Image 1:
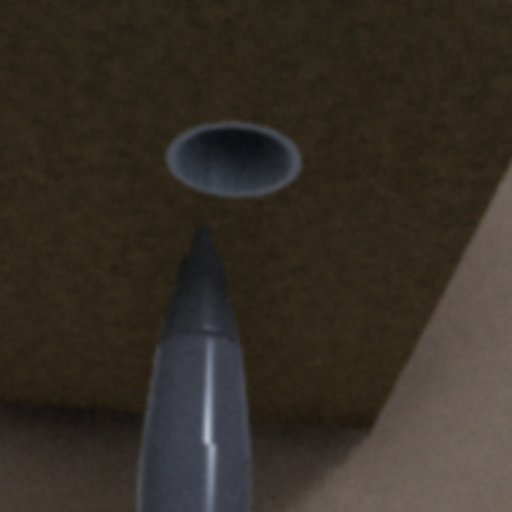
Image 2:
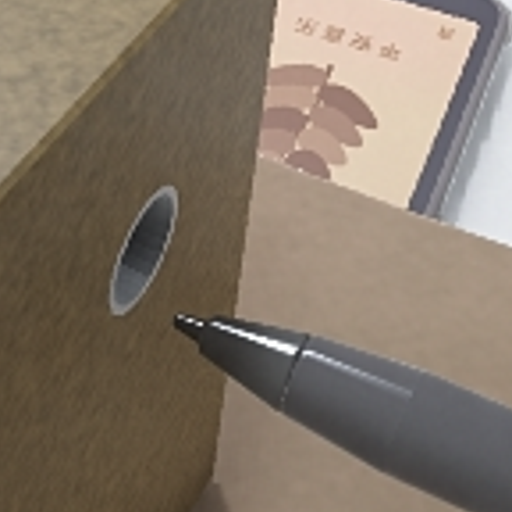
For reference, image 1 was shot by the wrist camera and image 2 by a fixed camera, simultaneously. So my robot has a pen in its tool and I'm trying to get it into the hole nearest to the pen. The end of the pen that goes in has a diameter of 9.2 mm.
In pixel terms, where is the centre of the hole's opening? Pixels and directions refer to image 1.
(233, 161)

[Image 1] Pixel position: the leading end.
(202, 224)

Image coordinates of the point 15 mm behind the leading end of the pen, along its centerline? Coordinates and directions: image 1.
(198, 381)

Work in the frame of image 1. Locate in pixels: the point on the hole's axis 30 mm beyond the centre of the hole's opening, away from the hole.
(218, 484)

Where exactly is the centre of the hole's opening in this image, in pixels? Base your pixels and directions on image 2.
(144, 250)

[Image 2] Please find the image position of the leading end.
(172, 318)

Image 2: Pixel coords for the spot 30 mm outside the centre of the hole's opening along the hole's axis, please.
(462, 386)

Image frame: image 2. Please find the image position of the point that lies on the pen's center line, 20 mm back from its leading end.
(383, 412)

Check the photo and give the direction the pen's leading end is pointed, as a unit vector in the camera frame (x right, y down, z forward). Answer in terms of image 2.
[-0.91, -0.36, 0.19]

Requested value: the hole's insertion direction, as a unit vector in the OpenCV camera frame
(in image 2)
[-0.91, -0.33, 0.24]

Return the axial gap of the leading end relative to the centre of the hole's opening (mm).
4

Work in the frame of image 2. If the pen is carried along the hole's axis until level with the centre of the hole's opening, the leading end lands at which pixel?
(129, 299)

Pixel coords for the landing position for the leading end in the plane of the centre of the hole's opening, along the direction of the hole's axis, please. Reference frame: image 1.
(205, 184)

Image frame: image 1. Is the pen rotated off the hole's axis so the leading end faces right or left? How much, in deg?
1° left

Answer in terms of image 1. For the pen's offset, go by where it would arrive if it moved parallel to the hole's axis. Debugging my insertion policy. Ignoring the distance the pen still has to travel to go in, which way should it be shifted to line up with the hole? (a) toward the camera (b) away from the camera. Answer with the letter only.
a

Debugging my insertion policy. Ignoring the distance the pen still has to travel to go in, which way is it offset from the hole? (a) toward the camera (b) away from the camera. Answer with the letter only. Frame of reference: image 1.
b

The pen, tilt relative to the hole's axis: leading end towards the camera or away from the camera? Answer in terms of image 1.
Towards
